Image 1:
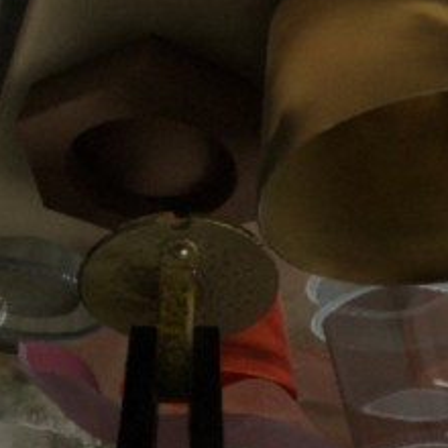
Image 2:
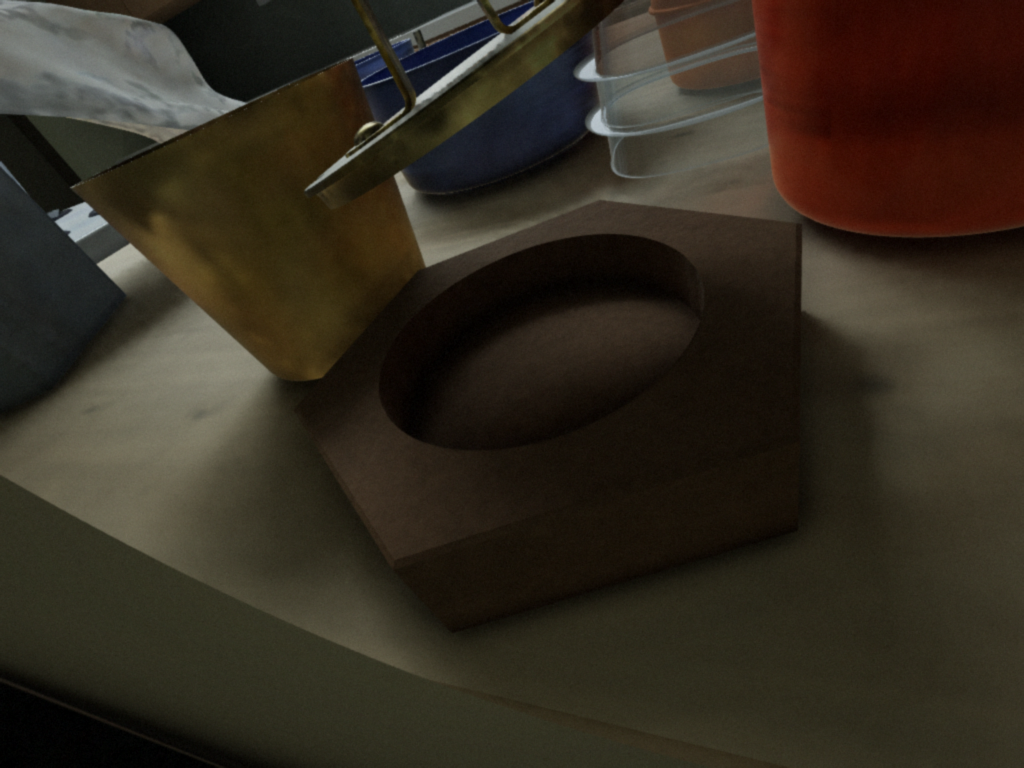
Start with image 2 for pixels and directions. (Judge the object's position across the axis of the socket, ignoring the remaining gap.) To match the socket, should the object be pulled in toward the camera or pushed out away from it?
Pulled in
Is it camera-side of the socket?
No.
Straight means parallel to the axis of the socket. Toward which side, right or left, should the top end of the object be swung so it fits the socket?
right
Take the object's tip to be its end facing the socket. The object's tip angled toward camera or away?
toward
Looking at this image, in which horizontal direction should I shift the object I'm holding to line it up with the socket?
To the left.
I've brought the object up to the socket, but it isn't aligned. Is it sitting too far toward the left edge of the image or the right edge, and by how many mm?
The right edge, 3.7 mm
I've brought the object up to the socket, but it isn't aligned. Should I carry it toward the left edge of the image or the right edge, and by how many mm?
The left edge, 3.7 mm
